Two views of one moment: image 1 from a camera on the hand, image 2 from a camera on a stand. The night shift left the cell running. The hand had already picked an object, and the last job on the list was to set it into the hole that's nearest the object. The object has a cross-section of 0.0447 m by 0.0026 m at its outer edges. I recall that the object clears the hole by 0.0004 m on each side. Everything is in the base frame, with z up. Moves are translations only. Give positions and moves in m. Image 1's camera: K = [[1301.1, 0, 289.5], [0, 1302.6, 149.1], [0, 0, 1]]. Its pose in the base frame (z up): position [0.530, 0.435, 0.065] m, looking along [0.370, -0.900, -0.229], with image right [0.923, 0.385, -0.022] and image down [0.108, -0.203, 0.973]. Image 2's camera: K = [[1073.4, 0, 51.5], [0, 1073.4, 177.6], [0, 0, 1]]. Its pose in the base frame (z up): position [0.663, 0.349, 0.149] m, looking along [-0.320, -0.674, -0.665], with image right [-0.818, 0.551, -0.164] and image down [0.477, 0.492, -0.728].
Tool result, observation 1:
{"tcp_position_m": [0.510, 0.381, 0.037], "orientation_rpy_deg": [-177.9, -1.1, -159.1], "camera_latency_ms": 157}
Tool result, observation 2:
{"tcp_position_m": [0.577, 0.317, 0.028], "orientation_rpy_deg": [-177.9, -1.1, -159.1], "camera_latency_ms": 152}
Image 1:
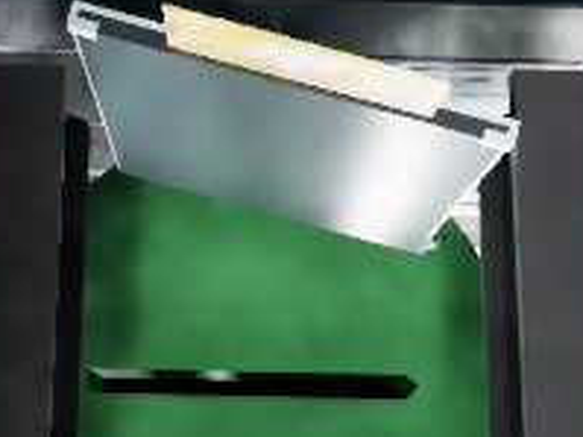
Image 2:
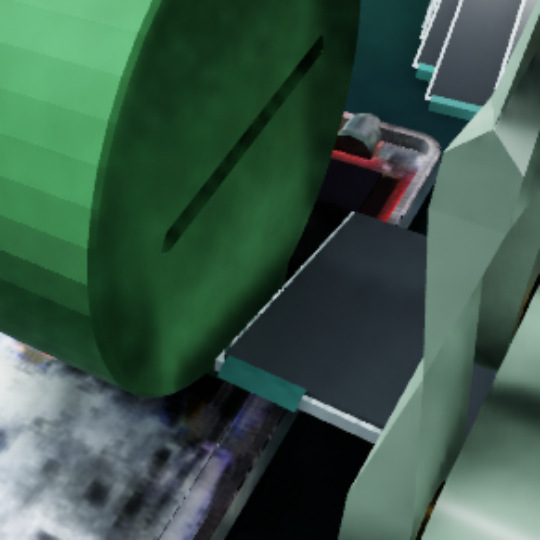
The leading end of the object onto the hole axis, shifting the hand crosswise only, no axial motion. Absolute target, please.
[0.575, 0.316, 0.052]
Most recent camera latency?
152 ms
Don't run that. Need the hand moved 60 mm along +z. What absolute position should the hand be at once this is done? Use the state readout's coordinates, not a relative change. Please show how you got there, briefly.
Now at [0.577, 0.317, 0.028]
Move by [0.000, 0.000, 0.060]
x: 0.577 + 0.000 = 0.577
y: 0.317 + 0.000 = 0.317
z: 0.028 + 0.060 = 0.088
So: [0.577, 0.317, 0.088]
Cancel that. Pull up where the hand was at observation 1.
[0.510, 0.381, 0.037]
